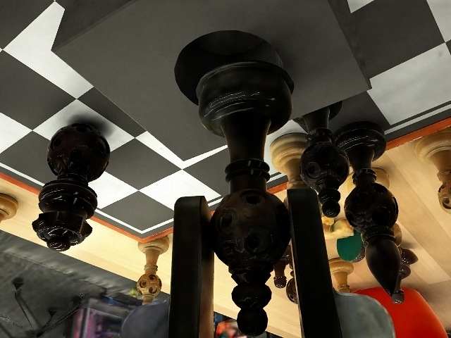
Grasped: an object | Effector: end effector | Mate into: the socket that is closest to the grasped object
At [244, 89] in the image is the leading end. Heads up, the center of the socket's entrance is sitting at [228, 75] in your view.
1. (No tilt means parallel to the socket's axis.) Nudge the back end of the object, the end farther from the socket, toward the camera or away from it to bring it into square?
Toward the camera
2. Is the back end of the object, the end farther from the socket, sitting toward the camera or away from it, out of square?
Away from it
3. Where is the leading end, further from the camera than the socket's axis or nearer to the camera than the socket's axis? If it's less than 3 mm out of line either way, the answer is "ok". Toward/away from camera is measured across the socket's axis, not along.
Nearer
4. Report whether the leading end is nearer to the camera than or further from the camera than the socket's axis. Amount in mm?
Nearer, 5.0 mm
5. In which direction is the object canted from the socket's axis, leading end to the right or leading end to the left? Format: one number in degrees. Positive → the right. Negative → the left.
-1
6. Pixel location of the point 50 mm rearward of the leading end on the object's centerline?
[252, 257]
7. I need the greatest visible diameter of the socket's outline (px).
109 px
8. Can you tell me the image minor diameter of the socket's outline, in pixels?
82 px
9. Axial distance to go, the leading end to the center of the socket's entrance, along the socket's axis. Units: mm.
11.6 mm
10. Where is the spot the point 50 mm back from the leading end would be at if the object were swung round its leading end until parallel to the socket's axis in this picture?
[251, 244]
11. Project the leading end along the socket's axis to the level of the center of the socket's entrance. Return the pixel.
[243, 63]
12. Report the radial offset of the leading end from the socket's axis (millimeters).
6.9 mm
